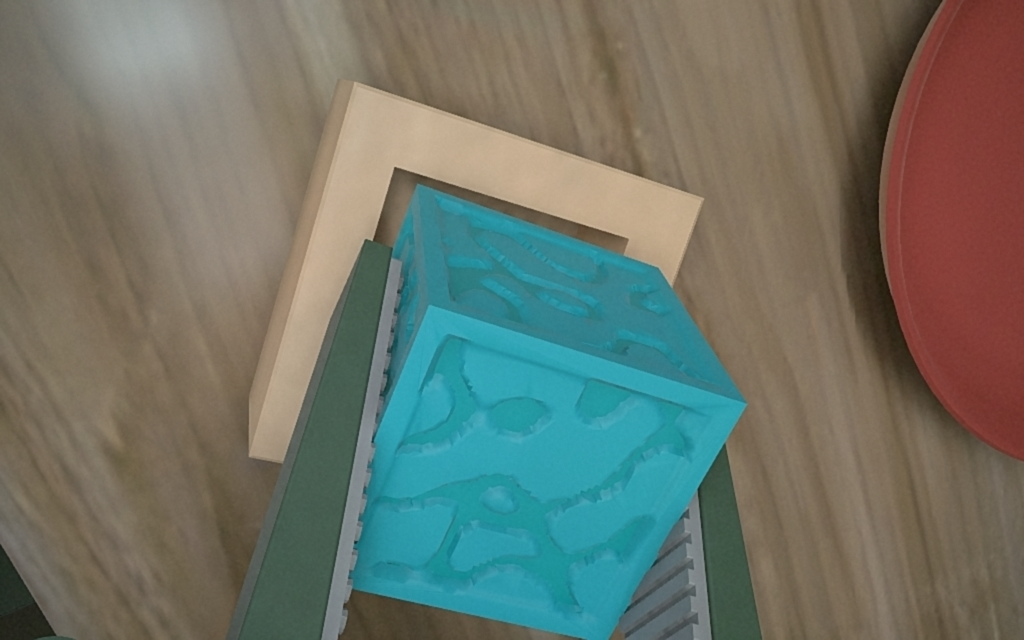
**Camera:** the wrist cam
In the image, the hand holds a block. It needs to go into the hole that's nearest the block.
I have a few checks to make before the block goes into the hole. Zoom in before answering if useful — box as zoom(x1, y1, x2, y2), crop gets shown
zoom(300, 100, 830, 630)
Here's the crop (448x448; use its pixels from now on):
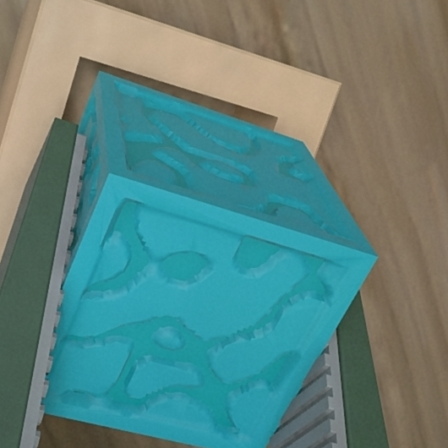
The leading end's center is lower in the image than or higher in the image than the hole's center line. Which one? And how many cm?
0.0 cm
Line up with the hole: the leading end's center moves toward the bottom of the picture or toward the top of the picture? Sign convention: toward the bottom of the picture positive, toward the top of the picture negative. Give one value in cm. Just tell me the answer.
0.0
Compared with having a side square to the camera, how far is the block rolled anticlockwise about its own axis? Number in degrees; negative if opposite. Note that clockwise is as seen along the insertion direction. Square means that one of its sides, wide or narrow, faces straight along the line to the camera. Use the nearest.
-33
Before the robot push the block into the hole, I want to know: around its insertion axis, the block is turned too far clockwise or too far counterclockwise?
Too far clockwise
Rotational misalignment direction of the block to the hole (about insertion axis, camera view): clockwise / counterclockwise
clockwise
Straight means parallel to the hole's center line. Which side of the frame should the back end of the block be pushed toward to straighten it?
Right
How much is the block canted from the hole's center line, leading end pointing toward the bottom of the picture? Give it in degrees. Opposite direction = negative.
-11
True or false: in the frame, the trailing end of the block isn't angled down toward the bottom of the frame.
False
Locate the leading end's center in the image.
(163, 201)
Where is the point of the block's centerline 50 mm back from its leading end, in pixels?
(192, 333)
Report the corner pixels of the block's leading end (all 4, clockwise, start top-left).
(99, 70), (303, 141), (217, 310), (27, 259)
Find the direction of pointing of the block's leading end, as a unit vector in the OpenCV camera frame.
[-0.12, -0.45, 0.88]
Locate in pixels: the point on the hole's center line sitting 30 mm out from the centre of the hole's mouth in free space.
(183, 226)
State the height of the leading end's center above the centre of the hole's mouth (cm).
1.1 cm
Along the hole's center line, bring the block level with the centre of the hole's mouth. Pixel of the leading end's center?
(152, 188)
